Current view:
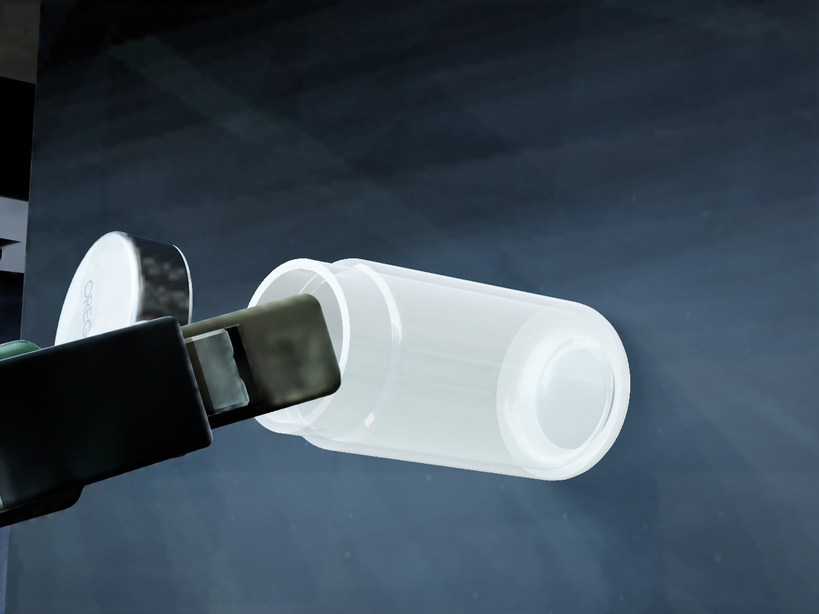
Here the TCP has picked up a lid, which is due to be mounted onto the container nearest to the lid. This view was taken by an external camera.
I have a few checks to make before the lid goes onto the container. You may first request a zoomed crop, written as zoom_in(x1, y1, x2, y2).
zoom_in(0, 144, 470, 614)
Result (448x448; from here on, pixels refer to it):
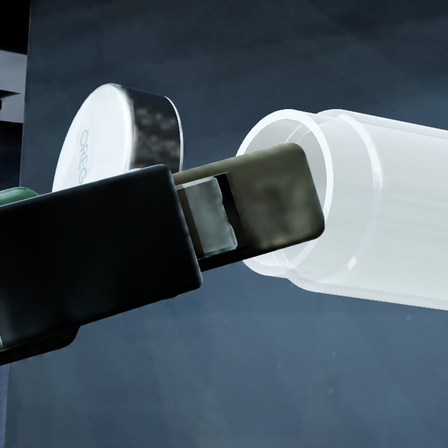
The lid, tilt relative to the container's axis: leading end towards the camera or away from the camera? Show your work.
If it were straight, the lid would be seen about 54° from end-on
It's seen about 68° from end-on
Its rear end leans 68 - 54 = 14° away from the camera, so its leading end points towards the camera
Final answer: towards
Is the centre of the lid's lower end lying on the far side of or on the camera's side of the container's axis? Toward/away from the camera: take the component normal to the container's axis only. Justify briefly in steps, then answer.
Leading end at (141, 190), container at (277, 192)
Gap along the axis ≈ 25.7 mm
Pushed straight on, it lands at (230, 203)
Its miss has a component of 45.3 px away from the camera
Scale that way ≈ 2.71 px/mm
Offset = 45.3 / 2.71 = 16.7 mm
Final answer: far side
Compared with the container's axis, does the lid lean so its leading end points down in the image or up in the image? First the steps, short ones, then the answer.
Leading end at (141, 190)
10 mm back along its center line: (101, 181)
If it were straight, that would be at (106, 184)
The difference has a component of 2.6 px up in the image
At about 4.46 px/mm, that's 2.6 / 4.46 = 0.6 mm
Its rear end leans asin(0.6 / 10) = 3° that way, so its leading end points down in the image
Final answer: down
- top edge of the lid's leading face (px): (162, 95)
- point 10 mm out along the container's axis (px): (243, 186)
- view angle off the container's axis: 51°
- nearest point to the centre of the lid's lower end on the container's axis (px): (189, 177)
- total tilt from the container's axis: 15°
